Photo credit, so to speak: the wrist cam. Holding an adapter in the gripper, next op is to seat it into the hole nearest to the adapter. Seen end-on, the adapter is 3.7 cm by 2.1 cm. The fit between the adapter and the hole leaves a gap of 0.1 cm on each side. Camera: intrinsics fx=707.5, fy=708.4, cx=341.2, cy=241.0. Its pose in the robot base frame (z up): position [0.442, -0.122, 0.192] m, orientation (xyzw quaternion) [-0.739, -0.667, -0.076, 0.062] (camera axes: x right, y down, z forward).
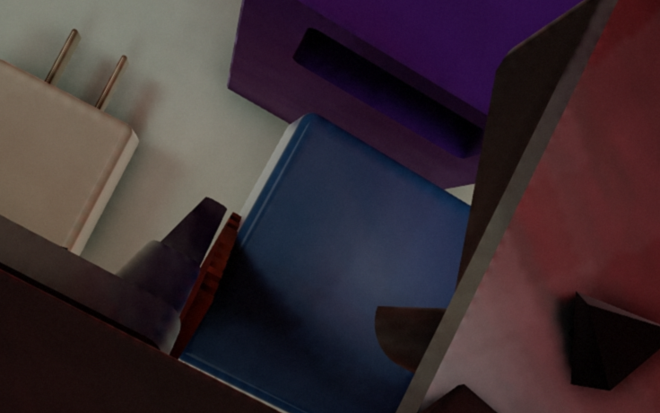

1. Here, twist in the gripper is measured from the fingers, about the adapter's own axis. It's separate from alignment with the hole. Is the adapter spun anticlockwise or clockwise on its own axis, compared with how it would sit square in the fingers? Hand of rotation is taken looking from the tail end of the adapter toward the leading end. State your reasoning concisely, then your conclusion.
Across its leading end, its midline runs from x=306, y=110 to x=480, y=214
Square in the fingers, that would run from x=305, y=110 to x=481, y=214
So it's rolled about 2° clockwise
Answer: Clockwise
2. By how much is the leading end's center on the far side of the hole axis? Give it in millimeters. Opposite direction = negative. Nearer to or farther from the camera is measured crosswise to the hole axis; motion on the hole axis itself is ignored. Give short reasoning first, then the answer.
Leading end at x=395, y=164, hole at x=393, y=99
Gap along the axis ≈ 11.5 mm
Pushed straight in, it lands at x=426, y=105
Its miss has a component of 10.2 px nearer to the camera
Scale that way ≈ 1.71 px/mm
Offset = 10.2 / 1.71 = 6.0 mm
Answer: -6.0
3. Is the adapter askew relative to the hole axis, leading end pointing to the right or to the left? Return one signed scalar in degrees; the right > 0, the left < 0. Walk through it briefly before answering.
Leading end at x=395, y=164
30 mm back along its center line: x=310, y=318
If it were straight, that would be at x=314, y=320
The difference has a component of 3.8 px to the left
At about 5.94 px/mm, that's 3.8 / 5.94 = 0.6 mm
Its tail end leans asin(0.6 / 30) = 1° that way, so its leading end points to the right
Answer: 1
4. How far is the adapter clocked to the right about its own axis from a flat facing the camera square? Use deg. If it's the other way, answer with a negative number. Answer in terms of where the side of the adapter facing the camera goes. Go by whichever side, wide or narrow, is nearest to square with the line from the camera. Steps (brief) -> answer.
Across its leading end, its midline runs from x=306, y=110 to x=480, y=214
Square to the camera, that would run from x=304, y=113 to x=487, y=214
So it's rolled about 13° to the right
Answer: 13
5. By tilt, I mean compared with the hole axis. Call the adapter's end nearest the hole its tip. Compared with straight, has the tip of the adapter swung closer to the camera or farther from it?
closer
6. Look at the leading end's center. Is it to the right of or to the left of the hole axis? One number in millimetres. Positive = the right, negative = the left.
5.6
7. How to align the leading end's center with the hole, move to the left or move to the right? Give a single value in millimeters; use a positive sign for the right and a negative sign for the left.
-5.6
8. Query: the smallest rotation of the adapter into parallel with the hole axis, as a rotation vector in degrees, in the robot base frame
[-2, -3, 1]
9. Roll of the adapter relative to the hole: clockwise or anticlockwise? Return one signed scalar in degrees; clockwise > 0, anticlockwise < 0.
2
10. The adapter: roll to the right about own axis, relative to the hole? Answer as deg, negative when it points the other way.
2
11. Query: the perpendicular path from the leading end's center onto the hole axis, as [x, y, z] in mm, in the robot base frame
[-2.5, -3.7, -6.8]
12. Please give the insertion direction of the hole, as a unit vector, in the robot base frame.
[-0.83, 0.56, 0.00]
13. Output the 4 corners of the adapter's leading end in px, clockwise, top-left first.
x=297, y=115, x=315, y=103, x=504, y=217, x=460, y=212
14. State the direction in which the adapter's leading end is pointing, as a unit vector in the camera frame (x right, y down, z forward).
[0.48, -0.87, 0.03]
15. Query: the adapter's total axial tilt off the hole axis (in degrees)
3 degrees
